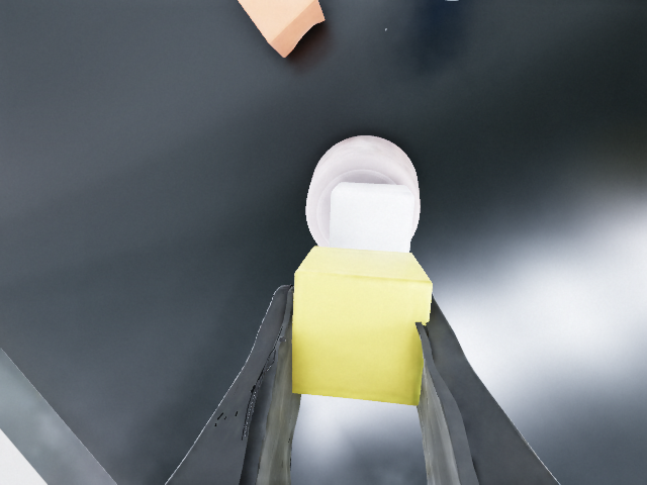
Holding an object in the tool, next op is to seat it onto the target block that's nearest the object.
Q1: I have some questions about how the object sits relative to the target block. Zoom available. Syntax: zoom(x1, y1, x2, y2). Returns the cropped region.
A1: zoom(190, 150, 490, 450)
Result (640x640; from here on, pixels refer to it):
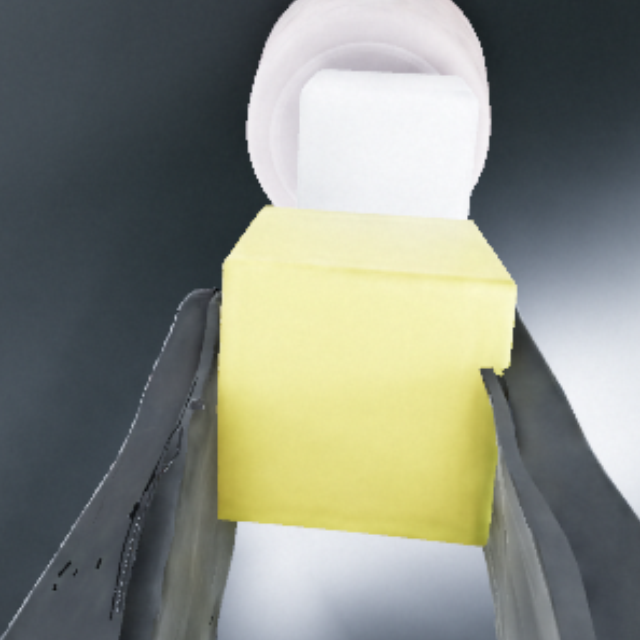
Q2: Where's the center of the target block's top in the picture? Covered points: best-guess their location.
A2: [384, 174]
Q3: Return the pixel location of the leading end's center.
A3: [359, 313]
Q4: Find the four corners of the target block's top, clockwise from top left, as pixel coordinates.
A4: [302, 87], [480, 96], [461, 258], [296, 245]
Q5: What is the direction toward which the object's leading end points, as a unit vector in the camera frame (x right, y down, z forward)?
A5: [0.11, -0.19, 0.98]
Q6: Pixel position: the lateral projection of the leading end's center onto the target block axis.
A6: [384, 213]
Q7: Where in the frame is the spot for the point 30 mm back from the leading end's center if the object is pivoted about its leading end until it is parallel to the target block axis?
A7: [353, 418]
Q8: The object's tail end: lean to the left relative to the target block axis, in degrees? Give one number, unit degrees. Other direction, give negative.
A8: -1
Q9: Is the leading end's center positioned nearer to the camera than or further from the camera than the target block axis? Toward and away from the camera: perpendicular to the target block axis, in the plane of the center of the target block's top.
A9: further
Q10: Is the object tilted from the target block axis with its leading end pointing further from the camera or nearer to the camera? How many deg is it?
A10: further, 6 deg
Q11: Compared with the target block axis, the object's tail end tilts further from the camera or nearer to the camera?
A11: nearer
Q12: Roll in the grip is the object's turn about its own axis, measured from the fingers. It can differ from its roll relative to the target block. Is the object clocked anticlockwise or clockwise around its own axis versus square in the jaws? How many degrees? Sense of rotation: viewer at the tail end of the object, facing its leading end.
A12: clockwise, 7 deg
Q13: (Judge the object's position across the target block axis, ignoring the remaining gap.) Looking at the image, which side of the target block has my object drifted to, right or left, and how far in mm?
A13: Left, 3.6 mm
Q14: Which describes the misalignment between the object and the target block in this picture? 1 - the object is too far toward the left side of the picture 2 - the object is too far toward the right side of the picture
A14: 1
